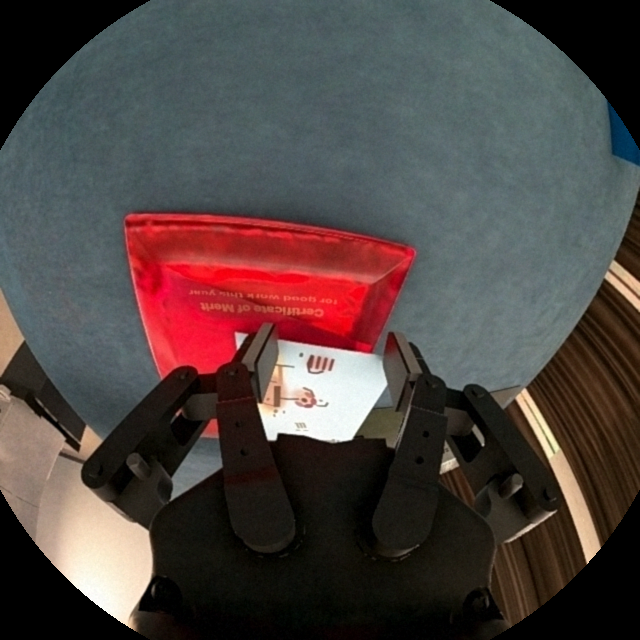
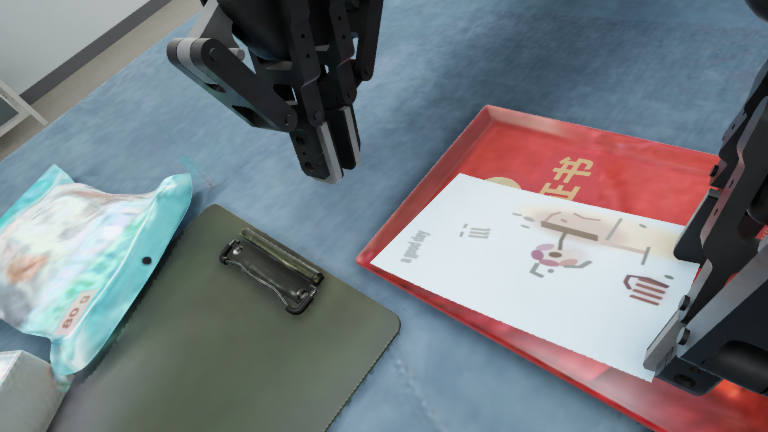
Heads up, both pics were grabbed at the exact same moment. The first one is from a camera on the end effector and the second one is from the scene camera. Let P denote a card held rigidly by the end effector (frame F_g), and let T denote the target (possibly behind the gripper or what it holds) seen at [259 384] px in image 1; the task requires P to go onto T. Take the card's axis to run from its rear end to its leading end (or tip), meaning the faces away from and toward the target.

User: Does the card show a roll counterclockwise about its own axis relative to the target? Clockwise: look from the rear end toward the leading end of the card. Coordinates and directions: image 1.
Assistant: Yes
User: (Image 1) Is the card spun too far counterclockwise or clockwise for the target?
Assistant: Counterclockwise
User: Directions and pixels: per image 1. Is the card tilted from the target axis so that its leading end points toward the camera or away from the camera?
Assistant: Toward
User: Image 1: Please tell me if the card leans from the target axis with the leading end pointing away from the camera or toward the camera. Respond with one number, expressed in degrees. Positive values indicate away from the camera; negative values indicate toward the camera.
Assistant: -3
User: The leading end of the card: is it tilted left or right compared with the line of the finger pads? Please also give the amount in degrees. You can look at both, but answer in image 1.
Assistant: Hard to tell from this view: somewhere between 21° left and 16° right. I'd look again from closer, or from another side.
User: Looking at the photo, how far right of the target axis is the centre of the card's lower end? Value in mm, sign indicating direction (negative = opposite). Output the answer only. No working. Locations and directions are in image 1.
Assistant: +35
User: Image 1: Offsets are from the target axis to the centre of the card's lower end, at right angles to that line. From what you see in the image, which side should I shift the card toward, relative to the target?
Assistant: The left
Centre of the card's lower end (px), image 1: (309, 396)
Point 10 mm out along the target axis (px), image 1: (259, 395)
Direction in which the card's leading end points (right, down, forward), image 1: [0.07, -0.66, 0.75]
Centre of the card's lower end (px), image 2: (561, 262)
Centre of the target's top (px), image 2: (581, 225)
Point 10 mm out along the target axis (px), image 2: (580, 214)
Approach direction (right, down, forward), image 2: [0.33, 0.62, 0.72]
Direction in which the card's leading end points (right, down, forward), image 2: [0.25, 0.77, 0.59]
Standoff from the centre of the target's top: 15 mm
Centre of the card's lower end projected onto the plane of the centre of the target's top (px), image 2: (563, 277)
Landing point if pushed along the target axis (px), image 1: (306, 379)
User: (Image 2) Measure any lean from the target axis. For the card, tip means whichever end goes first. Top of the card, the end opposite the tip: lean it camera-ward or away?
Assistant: Camera-ward
